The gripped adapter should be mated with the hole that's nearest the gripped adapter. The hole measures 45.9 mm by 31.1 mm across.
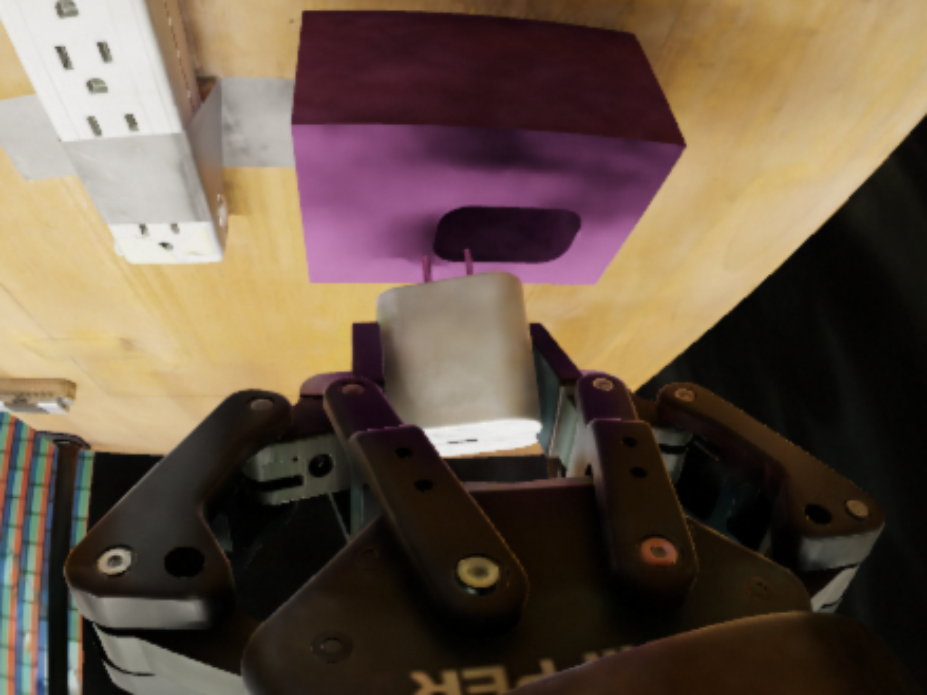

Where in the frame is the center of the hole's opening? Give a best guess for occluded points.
(507, 236)
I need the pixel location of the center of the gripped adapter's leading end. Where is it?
(446, 255)
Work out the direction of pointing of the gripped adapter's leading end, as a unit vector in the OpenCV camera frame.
[-0.01, -0.89, 0.45]
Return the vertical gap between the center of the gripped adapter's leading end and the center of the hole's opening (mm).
8.2 mm
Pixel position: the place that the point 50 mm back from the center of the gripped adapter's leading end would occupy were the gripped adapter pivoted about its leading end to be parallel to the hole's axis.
(460, 415)
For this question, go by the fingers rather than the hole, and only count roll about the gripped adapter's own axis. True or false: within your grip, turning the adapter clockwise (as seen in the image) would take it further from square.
False
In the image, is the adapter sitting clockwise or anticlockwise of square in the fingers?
anticlockwise
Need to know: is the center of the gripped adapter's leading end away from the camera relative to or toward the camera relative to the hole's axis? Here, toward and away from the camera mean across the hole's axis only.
toward
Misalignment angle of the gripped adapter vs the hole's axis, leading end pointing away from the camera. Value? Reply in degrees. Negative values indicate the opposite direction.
+1
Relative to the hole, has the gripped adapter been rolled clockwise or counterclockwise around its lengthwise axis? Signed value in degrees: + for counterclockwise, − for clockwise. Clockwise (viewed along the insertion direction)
+19
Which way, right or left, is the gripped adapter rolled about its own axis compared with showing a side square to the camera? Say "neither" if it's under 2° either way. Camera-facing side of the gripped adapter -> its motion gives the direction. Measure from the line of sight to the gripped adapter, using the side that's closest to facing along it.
left
